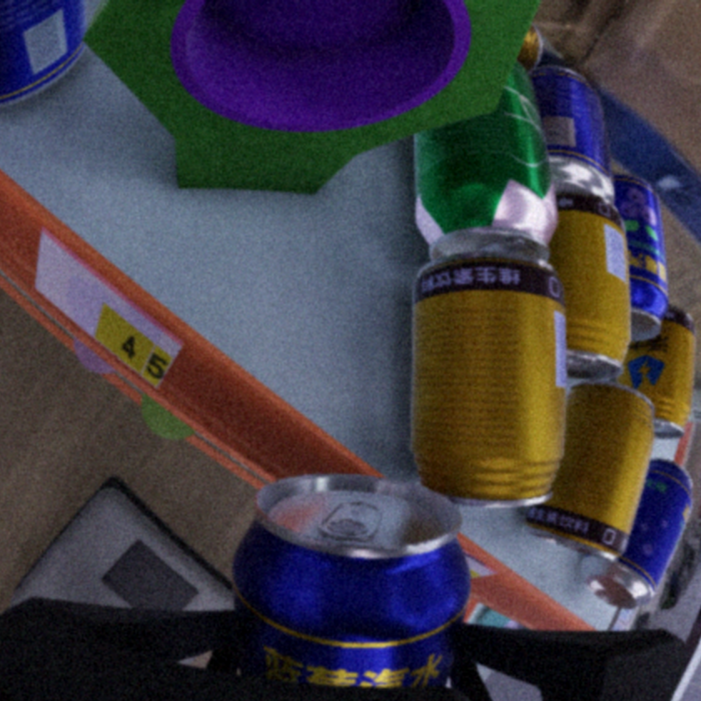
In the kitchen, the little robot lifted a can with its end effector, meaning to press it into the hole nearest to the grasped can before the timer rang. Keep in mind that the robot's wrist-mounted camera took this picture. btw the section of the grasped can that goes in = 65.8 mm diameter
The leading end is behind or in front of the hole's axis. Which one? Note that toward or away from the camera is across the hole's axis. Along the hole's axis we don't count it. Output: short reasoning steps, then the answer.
Leading end at [358, 501], hole at [321, 53]
Gap along the axis ≈ 116.4 mm
Pushed straight in, it lands at [327, 103]
Its miss has a component of 50.2 px away from the viewer
Scale that way ≈ 2.24 px/mm
Offset = 50.2 / 2.24 = 22.4 mm
So: behind
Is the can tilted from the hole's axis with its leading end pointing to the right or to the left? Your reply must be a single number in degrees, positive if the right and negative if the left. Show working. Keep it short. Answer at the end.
Leading end at [358, 501]
50 mm back along its center line: [345, 648]
If it were straight, that would be at [373, 652]
The difference has a component of 27.6 px to the left
At about 3.25 px/mm, that's 27.6 / 3.25 = 8.5 mm
Its tail end leans asin(8.5 / 50) = 10° that way, so its leading end points to the right
So: 10
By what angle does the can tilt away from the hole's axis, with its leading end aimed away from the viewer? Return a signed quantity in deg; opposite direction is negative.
-3
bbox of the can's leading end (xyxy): [253, 472, 462, 546]
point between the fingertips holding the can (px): [345, 638]
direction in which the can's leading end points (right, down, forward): [0.09, -0.99, -0.14]
